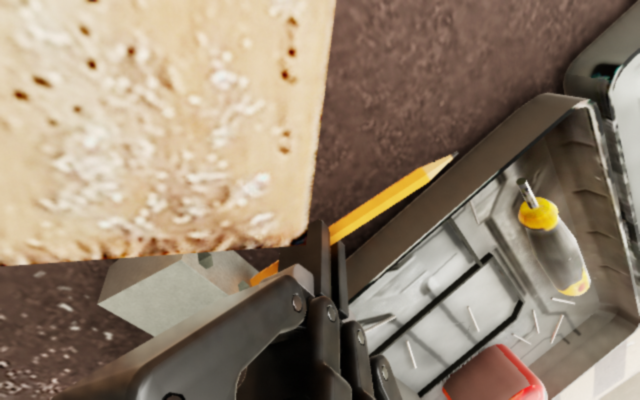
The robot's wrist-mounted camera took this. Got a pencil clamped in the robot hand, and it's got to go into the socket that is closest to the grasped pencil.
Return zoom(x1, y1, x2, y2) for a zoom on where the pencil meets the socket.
zoom(210, 230, 310, 330)
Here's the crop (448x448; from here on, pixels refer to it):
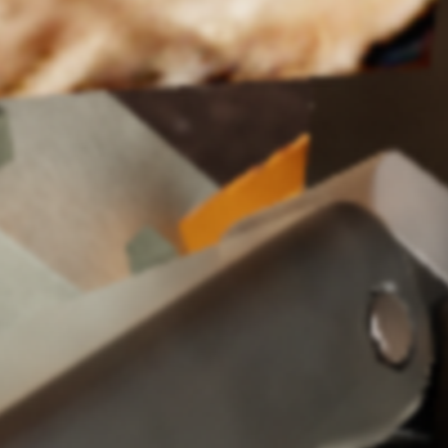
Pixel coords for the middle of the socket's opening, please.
[155, 269]
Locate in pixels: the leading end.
[203, 244]
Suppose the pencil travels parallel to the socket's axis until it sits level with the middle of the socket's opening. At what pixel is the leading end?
[187, 252]
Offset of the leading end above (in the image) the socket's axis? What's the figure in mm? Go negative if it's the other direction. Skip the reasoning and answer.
0.2
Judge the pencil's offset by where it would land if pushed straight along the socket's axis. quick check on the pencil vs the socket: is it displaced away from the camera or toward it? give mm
away from the camera, 5.9 mm
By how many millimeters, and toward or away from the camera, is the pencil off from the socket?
5.9 mm away from the camera.
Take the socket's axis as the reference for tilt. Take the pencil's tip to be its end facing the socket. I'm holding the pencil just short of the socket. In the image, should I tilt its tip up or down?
Up
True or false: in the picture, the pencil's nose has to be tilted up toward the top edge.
True
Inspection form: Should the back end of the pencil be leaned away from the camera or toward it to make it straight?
The back end should be leaned 8° toward the camera.
